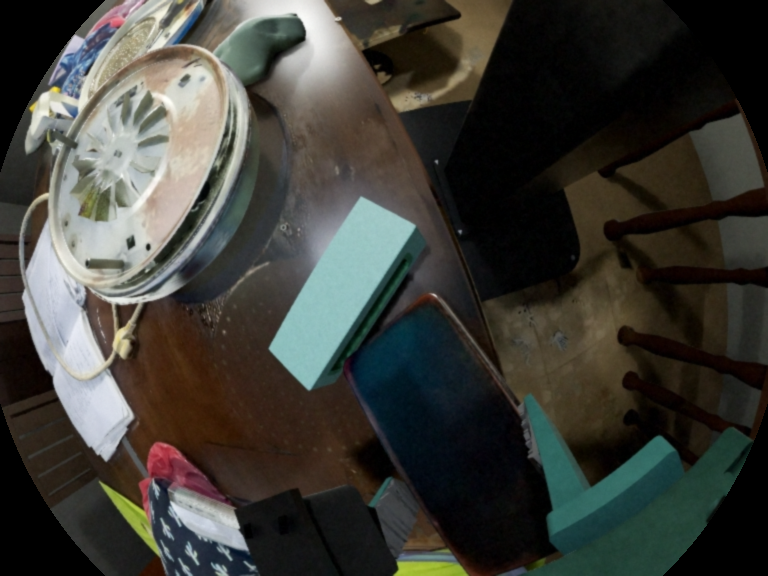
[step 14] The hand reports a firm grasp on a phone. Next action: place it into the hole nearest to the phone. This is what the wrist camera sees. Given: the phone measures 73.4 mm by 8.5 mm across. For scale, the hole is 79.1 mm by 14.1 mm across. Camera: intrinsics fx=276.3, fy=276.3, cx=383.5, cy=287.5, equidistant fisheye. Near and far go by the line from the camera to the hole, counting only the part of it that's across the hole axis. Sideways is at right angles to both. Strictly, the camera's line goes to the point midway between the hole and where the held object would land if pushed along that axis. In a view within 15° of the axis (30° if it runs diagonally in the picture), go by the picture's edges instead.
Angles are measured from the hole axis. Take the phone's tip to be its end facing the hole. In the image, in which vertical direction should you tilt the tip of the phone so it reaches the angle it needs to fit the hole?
Down

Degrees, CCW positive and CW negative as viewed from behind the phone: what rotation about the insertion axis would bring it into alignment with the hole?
-4°

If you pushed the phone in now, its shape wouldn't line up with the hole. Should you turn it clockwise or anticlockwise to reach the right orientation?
Turn it clockwise.

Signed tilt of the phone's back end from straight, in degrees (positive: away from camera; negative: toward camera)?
-8°

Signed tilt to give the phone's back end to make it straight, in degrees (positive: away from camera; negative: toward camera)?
+8°
